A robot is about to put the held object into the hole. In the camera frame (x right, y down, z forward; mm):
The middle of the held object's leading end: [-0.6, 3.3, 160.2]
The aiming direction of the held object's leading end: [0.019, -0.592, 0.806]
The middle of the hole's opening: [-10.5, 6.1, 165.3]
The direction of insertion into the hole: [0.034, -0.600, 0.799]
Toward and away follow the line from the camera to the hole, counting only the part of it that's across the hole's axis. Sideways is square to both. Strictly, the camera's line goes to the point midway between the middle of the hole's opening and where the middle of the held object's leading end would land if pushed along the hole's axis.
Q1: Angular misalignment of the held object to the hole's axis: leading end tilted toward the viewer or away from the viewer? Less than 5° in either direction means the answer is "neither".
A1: neither
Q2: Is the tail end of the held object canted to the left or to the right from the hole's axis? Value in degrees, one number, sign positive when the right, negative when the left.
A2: +1
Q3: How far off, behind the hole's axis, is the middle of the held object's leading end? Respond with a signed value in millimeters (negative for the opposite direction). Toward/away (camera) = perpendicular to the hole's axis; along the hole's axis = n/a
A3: -6.2
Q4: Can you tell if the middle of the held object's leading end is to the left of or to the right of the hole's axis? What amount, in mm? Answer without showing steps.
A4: Right, 9.4 mm
